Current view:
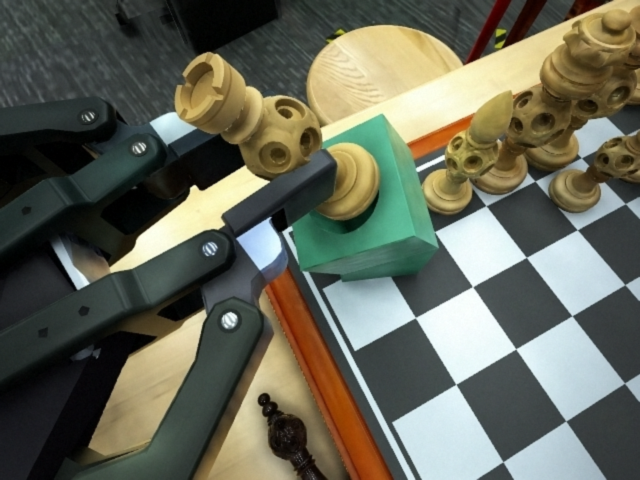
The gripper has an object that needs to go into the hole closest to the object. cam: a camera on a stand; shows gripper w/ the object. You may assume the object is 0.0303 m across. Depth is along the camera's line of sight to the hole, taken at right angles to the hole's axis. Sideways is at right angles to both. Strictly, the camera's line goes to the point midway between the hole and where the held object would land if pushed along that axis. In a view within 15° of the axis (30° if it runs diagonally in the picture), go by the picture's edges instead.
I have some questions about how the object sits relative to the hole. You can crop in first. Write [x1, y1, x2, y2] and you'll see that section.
[190, 10, 520, 340]
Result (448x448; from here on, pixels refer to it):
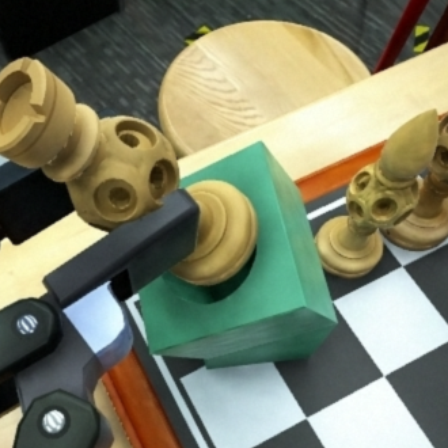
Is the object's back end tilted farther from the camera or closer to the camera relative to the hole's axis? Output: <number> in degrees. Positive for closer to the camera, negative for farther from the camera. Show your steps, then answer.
Leading end at (213, 237)
50 mm back along its center line: (104, 163)
If it were straight, that would be at (111, 176)
The difference has a component of 12.4 px farther from the camera
At about 3.5 px/mm, that's 12.4 / 3.5 = 3.5 mm
Its back end leans asin(3.5 / 50) = 4° that way, so its leading end points closer to the camera
Final answer: -4
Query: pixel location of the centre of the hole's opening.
(204, 250)
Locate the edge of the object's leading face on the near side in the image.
(252, 259)
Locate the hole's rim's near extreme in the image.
(248, 275)
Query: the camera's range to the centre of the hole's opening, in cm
14.8 cm
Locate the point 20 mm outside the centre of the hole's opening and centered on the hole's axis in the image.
(173, 233)
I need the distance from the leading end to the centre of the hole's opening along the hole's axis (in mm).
4.4 mm
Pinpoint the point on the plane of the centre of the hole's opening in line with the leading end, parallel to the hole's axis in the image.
(219, 241)
